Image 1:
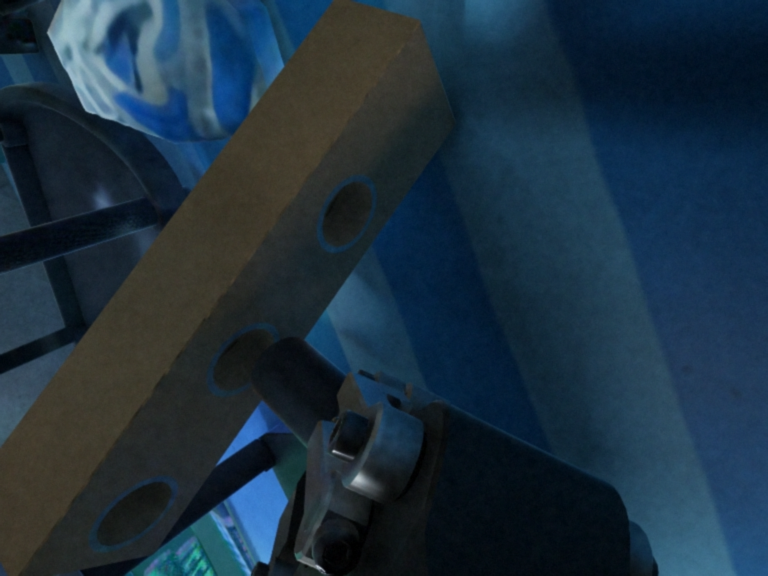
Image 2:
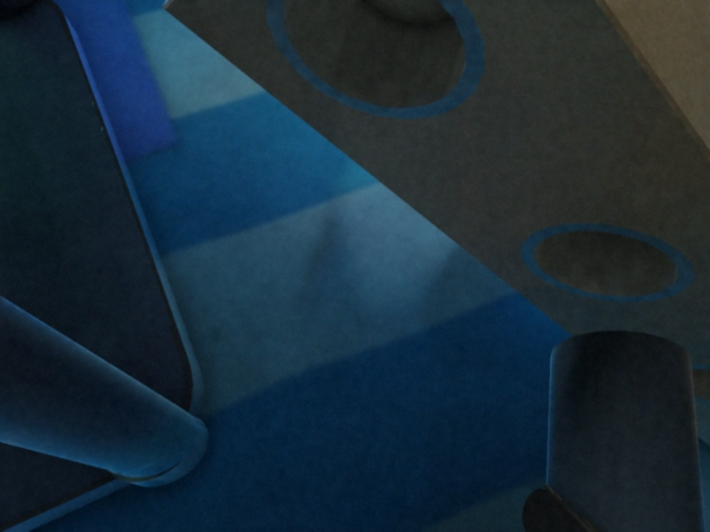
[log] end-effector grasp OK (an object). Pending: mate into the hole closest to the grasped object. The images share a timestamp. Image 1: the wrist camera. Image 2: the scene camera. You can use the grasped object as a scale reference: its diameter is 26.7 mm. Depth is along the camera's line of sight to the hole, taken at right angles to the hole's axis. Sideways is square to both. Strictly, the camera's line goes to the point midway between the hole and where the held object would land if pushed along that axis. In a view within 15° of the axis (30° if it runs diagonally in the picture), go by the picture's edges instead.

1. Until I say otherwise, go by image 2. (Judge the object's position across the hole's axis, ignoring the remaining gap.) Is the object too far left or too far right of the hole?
right
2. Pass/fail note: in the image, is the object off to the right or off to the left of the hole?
Off to the right
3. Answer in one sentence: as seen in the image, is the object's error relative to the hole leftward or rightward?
Its error is rightward.
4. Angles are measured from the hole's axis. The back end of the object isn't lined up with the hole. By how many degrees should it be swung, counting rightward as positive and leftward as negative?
-9°
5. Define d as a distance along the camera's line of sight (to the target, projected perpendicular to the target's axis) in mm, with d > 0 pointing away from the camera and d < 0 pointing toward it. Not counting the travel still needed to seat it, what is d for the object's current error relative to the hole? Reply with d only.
5
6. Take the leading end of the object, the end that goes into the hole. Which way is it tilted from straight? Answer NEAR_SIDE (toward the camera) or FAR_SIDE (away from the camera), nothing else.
FAR_SIDE
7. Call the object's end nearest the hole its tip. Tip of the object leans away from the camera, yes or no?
Yes
